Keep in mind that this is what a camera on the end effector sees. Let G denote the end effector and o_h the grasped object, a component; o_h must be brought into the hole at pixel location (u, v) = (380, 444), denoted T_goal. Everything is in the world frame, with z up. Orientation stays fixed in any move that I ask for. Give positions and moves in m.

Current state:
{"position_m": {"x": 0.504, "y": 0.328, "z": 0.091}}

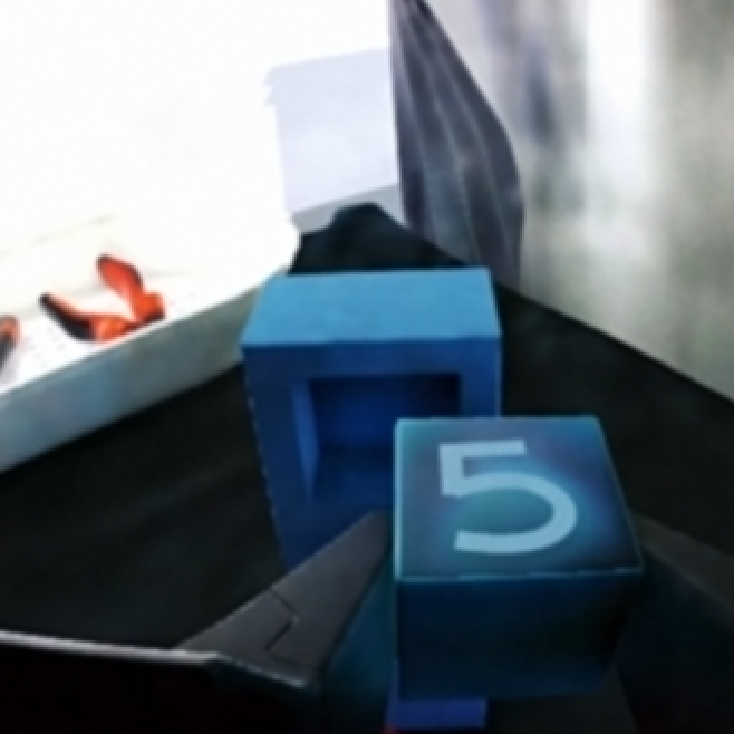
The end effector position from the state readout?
{"x": 0.504, "y": 0.328, "z": 0.091}
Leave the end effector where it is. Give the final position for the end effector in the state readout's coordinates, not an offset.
{"x": 0.504, "y": 0.328, "z": 0.091}
